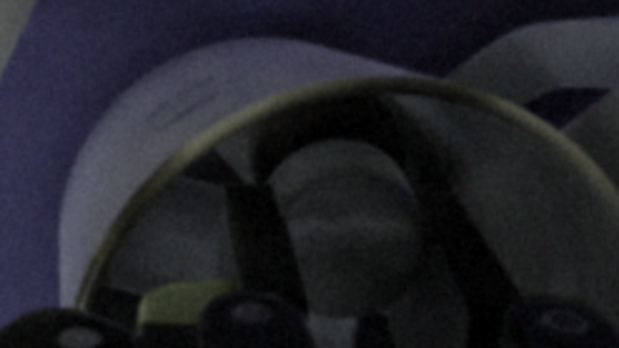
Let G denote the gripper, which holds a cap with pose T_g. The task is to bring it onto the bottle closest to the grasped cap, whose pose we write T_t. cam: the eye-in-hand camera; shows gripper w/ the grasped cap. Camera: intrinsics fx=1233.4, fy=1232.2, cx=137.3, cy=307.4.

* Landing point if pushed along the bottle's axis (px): [321, 199]
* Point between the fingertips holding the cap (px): [331, 254]
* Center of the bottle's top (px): [344, 167]
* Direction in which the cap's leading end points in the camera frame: [-0.01, -0.47, 0.88]
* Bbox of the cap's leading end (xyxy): [258, 138, 410, 277]
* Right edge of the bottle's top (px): [398, 166]
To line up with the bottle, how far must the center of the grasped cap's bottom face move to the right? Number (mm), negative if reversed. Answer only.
3.2
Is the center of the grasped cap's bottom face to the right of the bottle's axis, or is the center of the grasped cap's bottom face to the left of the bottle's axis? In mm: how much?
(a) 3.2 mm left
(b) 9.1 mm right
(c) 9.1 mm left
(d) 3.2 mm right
a
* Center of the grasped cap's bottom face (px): [333, 210]
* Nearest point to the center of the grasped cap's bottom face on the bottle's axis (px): [357, 176]
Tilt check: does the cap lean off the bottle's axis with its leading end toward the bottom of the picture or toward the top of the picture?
Up
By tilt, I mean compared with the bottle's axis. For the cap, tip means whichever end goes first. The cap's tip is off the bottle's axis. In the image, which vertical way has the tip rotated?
Up
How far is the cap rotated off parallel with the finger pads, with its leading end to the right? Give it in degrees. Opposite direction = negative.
0
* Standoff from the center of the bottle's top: 8.3 mm
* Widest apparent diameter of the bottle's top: 112 px
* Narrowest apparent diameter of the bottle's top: 105 px
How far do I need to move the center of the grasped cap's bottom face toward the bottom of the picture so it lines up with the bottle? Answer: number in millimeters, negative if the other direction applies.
-4.7
